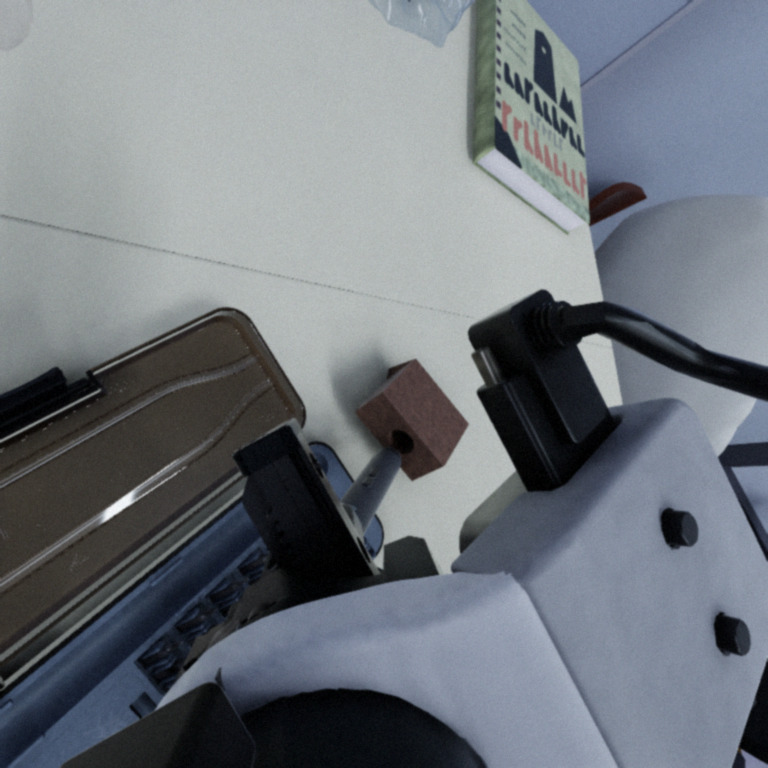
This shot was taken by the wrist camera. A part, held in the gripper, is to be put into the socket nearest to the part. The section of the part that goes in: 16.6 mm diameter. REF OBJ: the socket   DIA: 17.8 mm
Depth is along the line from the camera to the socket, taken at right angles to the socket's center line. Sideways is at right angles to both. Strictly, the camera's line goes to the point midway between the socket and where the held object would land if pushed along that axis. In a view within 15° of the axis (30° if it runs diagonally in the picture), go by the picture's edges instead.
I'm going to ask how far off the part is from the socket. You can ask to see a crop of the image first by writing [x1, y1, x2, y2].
[350, 420, 470, 540]
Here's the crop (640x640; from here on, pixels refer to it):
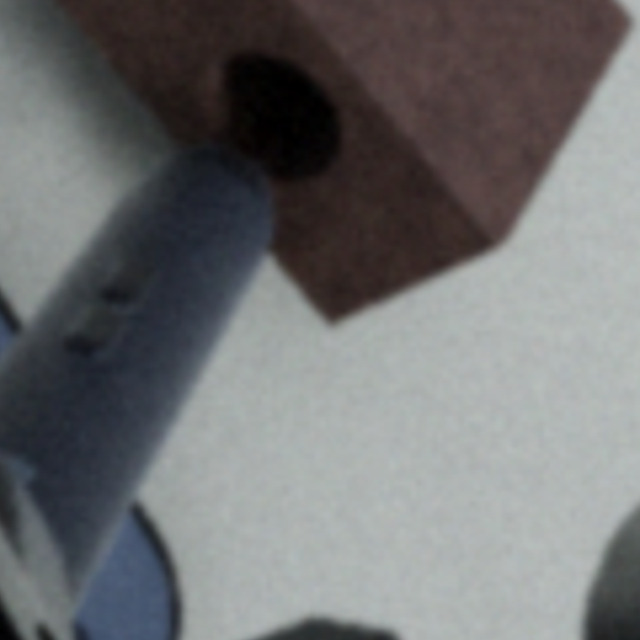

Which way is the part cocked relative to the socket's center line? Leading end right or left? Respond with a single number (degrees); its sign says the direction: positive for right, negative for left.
-2

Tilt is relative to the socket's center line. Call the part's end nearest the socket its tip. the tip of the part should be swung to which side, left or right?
right

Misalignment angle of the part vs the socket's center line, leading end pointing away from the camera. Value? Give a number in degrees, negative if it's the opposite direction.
21

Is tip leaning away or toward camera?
away

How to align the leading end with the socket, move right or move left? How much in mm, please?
0 mm

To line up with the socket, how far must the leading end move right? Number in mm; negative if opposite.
0

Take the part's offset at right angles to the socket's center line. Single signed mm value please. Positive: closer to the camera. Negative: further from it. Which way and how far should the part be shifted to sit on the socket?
4

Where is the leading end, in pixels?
(244, 148)

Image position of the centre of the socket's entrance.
(270, 118)

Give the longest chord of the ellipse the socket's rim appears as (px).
153

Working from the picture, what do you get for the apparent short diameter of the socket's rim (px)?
112

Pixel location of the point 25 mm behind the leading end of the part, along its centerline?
(191, 230)

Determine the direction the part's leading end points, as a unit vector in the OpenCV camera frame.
[0.25, -0.21, 0.95]

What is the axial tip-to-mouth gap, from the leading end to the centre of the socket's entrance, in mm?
2

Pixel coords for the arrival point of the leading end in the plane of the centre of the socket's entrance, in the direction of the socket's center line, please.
(251, 138)

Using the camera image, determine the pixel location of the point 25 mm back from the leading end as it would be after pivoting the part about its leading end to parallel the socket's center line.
(143, 279)
